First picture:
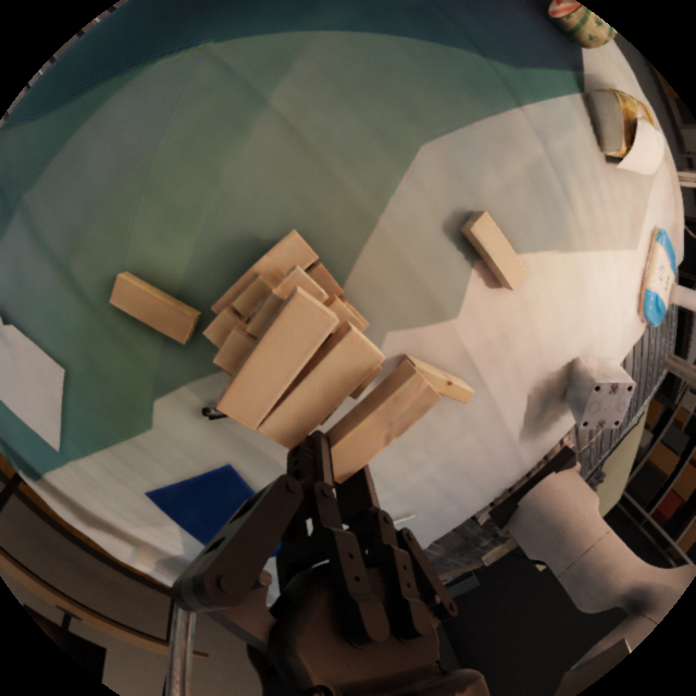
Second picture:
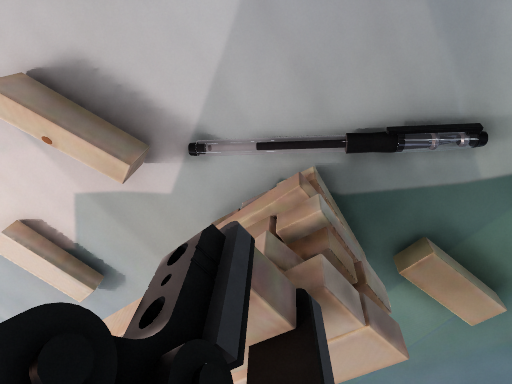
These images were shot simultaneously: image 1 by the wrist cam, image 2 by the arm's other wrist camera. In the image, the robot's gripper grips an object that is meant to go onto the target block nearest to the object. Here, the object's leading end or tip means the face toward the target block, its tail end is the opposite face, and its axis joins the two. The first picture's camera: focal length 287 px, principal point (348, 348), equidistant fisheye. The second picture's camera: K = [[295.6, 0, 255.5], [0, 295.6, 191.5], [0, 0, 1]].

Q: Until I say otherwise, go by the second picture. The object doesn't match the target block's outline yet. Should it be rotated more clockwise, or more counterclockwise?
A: It should be rotated more counterclockwise.
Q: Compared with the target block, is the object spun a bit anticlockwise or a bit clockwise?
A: clockwise
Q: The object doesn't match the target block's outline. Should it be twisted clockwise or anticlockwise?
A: anticlockwise
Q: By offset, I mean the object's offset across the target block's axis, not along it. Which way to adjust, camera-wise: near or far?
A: Far.
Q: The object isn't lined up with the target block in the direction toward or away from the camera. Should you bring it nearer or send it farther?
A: Farther
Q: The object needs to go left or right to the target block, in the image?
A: Right
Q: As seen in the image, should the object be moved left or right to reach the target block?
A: Right
